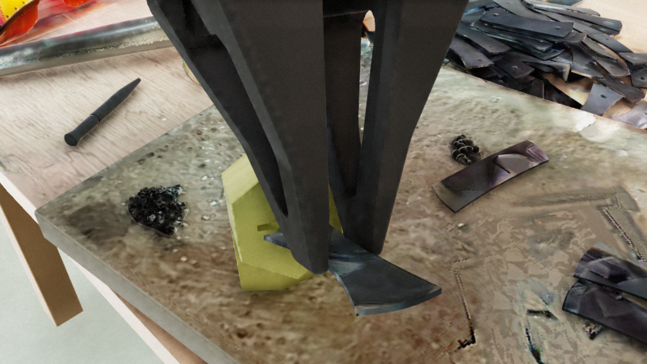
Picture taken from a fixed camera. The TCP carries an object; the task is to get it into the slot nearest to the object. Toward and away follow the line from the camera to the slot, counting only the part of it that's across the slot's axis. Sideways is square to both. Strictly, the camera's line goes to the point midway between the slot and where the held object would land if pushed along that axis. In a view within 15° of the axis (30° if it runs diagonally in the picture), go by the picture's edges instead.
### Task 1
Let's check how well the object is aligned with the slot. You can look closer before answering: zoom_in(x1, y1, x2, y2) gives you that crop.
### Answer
zoom_in(190, 134, 420, 364)
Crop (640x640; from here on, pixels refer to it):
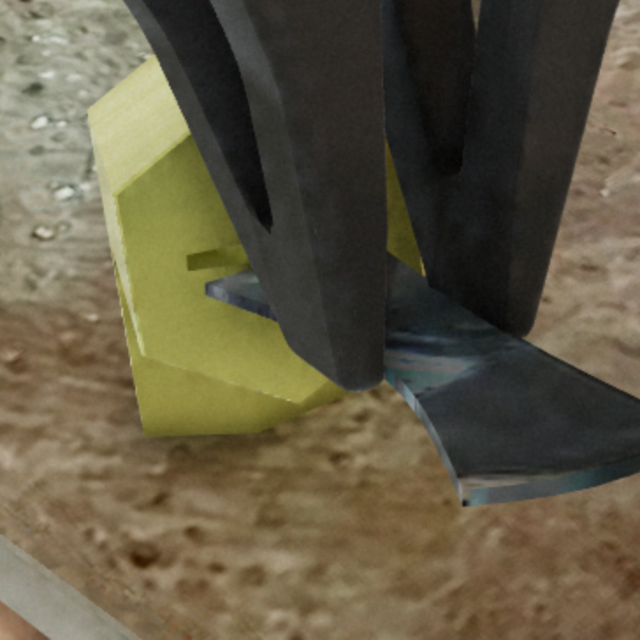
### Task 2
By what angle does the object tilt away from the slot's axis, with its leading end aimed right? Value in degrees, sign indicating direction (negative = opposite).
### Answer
-10.9
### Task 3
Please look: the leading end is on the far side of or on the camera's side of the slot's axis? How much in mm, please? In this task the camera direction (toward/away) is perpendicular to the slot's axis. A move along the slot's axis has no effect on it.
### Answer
0 mm
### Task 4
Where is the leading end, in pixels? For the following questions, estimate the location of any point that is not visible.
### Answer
[284, 263]
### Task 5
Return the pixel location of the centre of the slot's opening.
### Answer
[275, 247]
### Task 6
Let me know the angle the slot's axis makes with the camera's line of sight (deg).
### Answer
18.3
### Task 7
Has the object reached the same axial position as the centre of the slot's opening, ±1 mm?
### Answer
No
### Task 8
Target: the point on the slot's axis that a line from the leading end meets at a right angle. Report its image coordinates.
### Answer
[284, 262]
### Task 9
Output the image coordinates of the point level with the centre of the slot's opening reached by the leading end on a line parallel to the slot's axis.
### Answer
[275, 248]
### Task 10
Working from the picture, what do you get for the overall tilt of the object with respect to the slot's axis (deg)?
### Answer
12.4
